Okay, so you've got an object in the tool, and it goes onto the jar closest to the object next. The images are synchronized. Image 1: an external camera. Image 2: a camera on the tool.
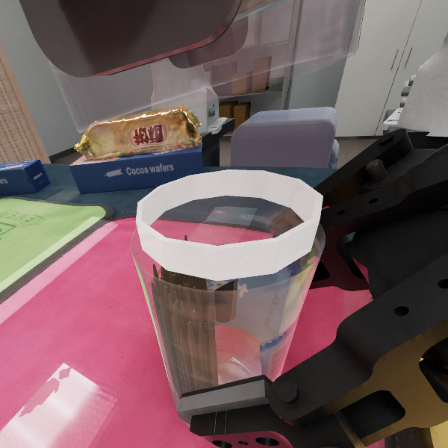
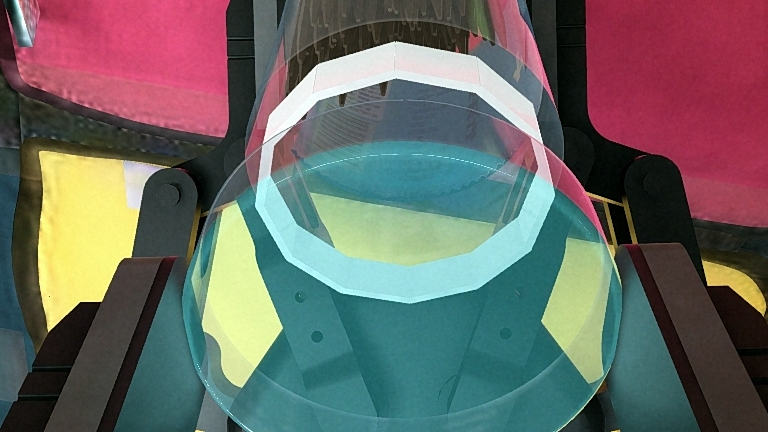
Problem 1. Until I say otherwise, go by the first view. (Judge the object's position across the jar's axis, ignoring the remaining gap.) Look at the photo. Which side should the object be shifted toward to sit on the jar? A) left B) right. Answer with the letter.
B

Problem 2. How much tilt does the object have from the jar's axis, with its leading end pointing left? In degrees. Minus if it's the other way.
-7

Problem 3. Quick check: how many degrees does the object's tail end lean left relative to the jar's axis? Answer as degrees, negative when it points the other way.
7

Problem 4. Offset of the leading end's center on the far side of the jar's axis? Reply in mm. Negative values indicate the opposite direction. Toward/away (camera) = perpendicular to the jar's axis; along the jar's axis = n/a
0.4

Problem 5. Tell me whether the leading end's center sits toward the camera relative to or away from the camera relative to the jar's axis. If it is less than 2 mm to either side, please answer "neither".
neither

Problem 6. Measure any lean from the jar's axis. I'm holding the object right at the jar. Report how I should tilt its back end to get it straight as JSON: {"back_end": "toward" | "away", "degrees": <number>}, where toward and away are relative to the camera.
{"back_end": "toward", "degrees": 2}

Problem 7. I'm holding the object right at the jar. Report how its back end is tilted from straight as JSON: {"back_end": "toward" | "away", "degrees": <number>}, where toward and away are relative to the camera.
{"back_end": "away", "degrees": 2}
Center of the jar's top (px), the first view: (223, 198)
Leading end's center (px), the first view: (201, 95)
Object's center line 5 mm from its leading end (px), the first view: (197, 65)
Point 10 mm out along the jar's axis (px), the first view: (223, 158)
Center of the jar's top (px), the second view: (403, 201)
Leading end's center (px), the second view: (401, 280)
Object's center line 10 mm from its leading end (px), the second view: (401, 330)
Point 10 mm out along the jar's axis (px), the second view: (403, 243)
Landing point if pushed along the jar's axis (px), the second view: (401, 178)
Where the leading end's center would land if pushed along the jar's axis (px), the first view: (205, 199)
